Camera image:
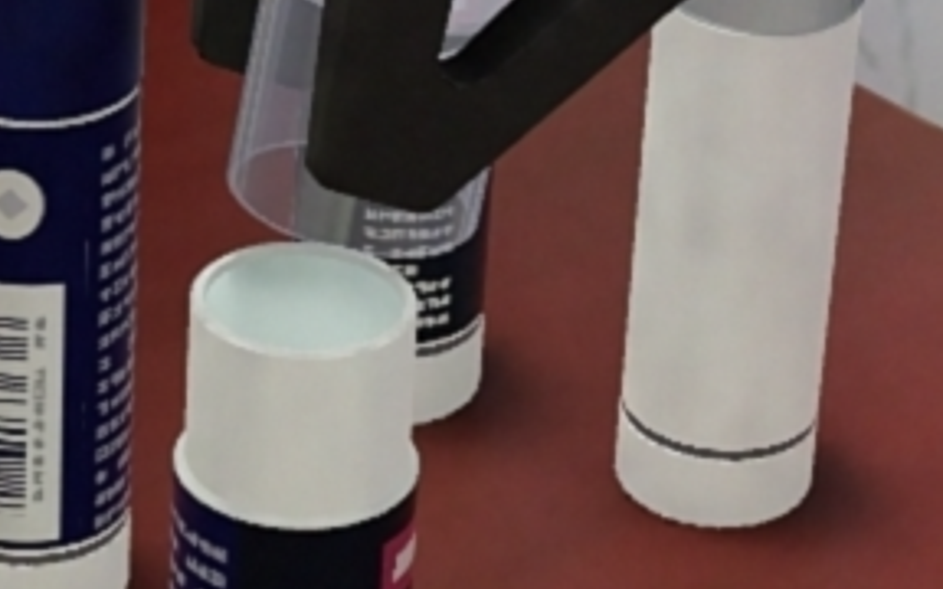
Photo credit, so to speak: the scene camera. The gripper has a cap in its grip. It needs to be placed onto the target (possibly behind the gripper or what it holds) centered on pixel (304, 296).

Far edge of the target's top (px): (307, 239)
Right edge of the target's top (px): (418, 302)
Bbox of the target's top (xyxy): [191, 240, 417, 355]
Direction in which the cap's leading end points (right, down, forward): [-0.23, 0.86, 0.45]
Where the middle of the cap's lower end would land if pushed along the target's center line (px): (347, 289)
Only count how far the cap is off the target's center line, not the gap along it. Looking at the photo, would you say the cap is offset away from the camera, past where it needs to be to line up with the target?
Yes
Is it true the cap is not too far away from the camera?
No
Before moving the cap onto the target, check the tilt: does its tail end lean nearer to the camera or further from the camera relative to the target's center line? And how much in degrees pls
Further, 4.4 degrees
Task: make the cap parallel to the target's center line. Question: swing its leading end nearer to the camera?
No
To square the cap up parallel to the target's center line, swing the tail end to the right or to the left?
Left
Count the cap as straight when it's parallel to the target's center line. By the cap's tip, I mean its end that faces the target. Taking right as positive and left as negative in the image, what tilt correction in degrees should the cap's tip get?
7.6°
